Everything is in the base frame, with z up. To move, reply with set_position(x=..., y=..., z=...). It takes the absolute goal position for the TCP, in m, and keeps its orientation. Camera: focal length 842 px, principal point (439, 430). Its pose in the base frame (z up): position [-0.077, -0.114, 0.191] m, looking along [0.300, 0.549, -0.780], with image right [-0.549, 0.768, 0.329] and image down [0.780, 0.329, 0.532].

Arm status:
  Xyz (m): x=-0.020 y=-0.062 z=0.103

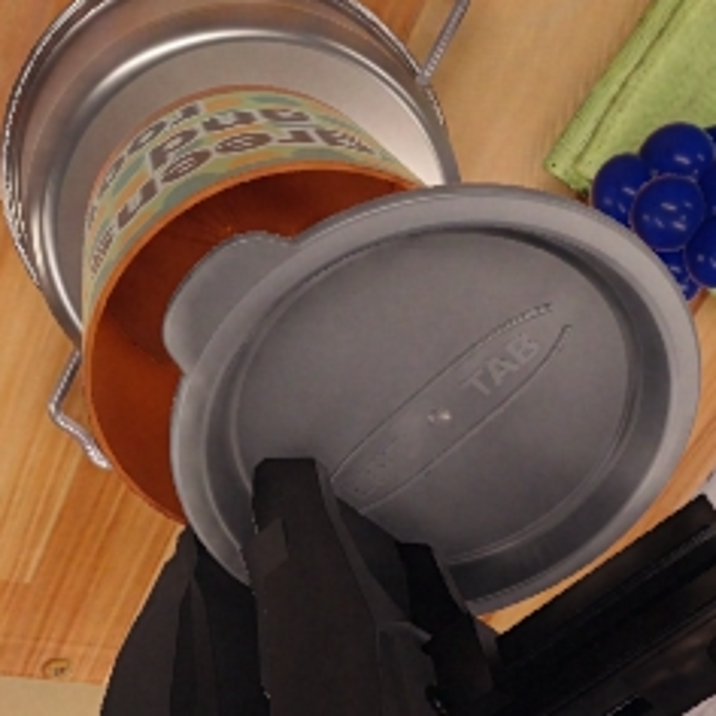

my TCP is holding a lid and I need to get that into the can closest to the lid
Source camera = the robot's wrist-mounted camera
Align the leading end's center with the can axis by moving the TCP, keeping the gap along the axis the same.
set_position(x=-0.010, y=-0.070, z=0.103)
